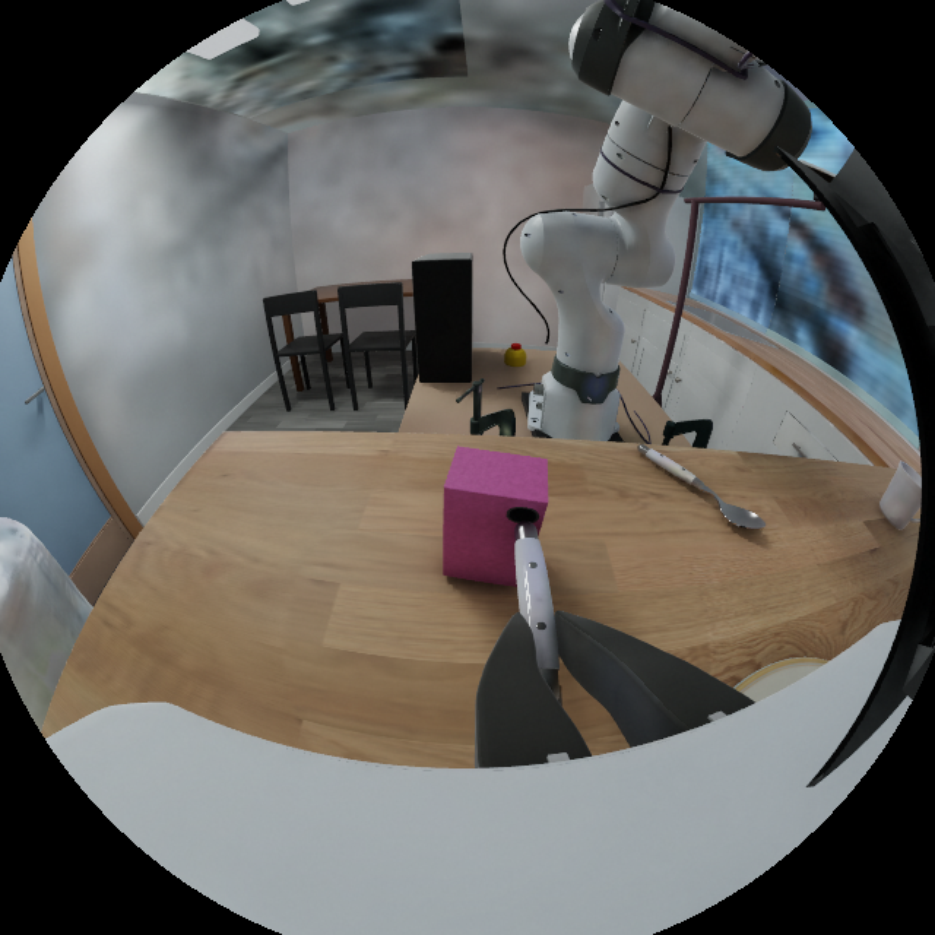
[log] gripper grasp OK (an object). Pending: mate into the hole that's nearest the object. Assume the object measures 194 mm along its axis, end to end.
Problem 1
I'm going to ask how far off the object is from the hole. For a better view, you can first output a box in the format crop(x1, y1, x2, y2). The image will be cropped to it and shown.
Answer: crop(440, 470, 590, 620)
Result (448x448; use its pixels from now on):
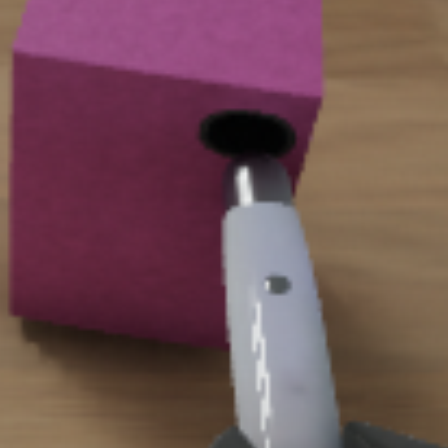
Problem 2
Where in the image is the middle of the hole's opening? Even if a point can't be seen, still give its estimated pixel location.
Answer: (247, 135)
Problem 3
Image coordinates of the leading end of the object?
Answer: (251, 156)
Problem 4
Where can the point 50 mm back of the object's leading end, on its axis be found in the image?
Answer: (284, 390)
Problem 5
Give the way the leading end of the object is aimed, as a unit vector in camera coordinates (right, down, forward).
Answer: [0.01, -0.59, 0.81]
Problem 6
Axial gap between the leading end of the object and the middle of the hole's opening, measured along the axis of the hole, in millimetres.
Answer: 0.7 mm
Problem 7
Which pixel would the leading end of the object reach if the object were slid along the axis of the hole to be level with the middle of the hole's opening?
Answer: (251, 154)
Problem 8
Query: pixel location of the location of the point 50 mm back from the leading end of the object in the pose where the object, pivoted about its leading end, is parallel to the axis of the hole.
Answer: (233, 392)
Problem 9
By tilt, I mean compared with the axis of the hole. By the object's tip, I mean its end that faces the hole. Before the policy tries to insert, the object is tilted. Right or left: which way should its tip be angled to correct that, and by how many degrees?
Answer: Right, 9 degrees
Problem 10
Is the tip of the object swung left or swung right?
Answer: It's swung left.
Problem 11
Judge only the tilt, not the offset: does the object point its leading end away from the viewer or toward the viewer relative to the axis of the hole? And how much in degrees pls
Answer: Away, 1 degree
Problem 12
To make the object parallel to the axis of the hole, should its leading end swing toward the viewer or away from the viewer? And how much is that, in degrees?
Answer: Toward, 1 degree
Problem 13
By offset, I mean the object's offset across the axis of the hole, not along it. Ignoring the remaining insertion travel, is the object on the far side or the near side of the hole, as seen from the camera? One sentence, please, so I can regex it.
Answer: It is on the far side.
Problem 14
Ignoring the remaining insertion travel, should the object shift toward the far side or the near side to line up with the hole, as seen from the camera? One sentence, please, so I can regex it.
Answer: It should shift toward the near side.
